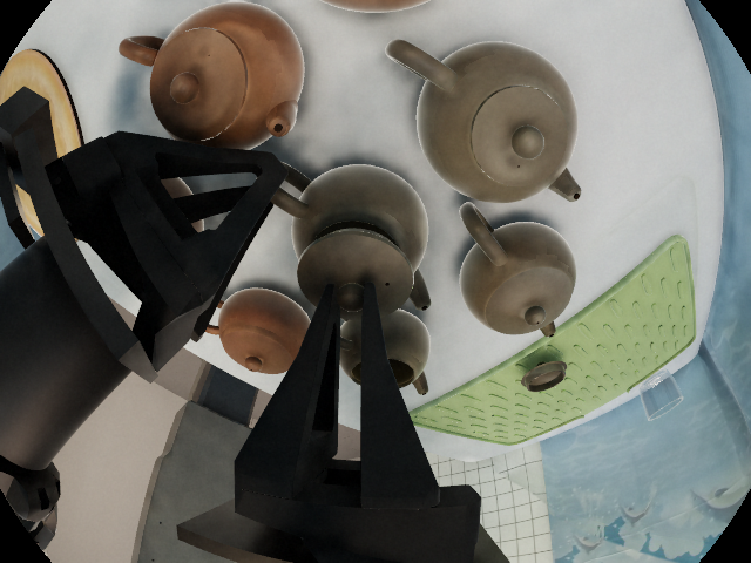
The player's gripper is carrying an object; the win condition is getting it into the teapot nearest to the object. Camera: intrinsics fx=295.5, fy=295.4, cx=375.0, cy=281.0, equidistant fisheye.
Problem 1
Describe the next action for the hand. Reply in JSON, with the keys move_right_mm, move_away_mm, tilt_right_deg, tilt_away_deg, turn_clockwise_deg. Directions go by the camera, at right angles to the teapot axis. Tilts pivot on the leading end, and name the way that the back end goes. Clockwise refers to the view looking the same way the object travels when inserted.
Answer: {"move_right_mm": -1.0, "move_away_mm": 3.9, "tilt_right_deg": 0, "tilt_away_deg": -1, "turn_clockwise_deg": 0}
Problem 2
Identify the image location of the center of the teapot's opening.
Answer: (355, 261)
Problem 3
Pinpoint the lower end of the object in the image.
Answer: (356, 267)
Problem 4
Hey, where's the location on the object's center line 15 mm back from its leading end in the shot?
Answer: (353, 290)
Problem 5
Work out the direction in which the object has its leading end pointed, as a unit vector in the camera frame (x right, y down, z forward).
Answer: [0.04, -0.68, 0.73]
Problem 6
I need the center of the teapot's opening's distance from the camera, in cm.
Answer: 14.5 cm
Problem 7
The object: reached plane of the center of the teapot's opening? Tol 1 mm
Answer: no
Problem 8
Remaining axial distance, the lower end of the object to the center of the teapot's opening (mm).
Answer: 8.9 mm
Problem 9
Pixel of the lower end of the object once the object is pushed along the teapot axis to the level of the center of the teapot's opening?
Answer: (358, 255)
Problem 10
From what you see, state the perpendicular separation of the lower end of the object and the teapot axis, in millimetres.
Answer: 4.0
